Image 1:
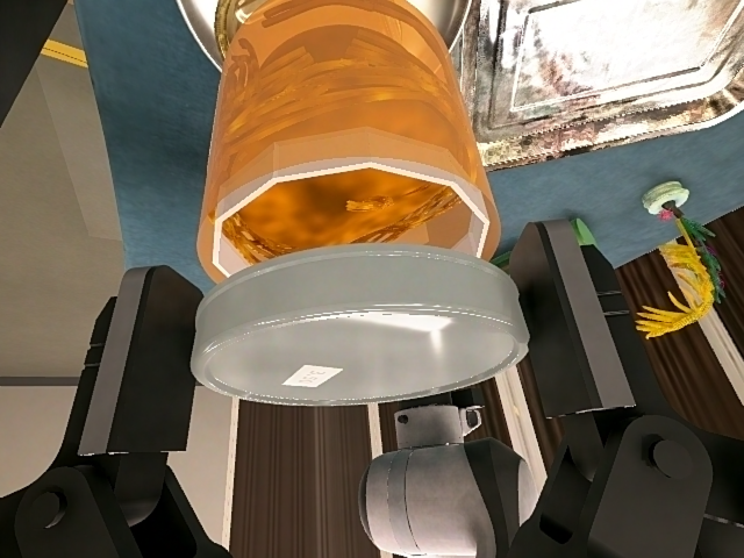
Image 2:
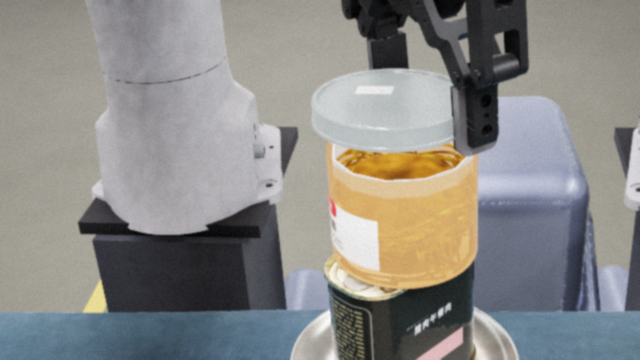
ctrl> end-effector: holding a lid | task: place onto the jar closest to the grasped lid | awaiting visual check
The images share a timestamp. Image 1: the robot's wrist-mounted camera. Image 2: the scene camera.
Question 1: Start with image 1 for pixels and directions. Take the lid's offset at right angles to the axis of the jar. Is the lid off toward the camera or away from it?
away
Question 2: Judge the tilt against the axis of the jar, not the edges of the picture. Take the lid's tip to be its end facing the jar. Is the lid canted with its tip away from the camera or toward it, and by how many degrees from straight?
Tip away from the camera, 2°
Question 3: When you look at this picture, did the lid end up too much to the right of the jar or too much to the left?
right
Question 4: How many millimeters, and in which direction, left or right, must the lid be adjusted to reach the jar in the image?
0.7 mm, left
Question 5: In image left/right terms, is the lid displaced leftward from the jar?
No
